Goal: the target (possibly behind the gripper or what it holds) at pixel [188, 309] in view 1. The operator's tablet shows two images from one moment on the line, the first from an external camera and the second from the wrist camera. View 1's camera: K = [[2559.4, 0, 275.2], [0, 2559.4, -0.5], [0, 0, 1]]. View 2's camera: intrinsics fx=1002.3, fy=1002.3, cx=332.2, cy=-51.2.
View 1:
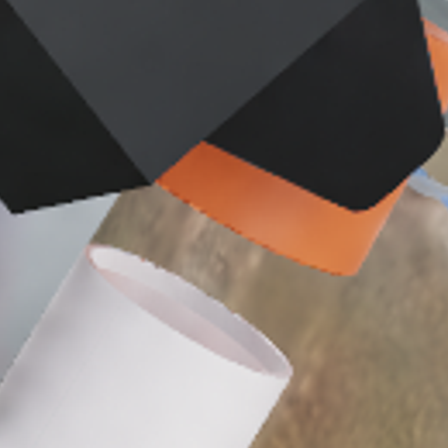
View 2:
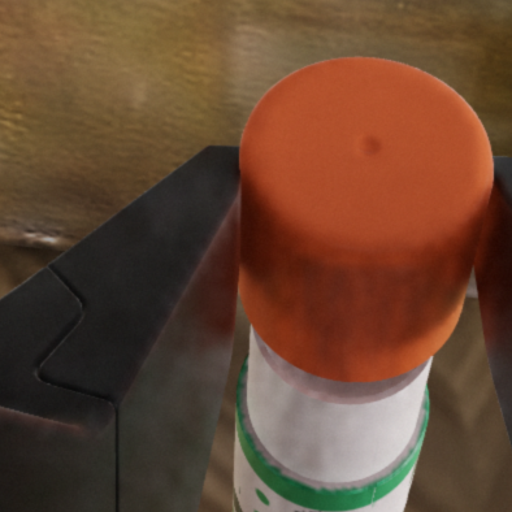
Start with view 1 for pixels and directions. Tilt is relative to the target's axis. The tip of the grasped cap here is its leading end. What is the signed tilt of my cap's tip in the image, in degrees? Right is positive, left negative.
2°
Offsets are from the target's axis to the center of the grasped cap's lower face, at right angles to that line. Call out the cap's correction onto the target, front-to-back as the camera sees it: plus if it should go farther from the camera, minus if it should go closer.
+0.8 mm
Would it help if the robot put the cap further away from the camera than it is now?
Yes
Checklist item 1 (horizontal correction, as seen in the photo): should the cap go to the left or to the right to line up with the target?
Right
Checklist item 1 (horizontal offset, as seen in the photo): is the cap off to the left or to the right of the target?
Left
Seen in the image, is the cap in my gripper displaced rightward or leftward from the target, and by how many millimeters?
Leftward, 1.4 mm
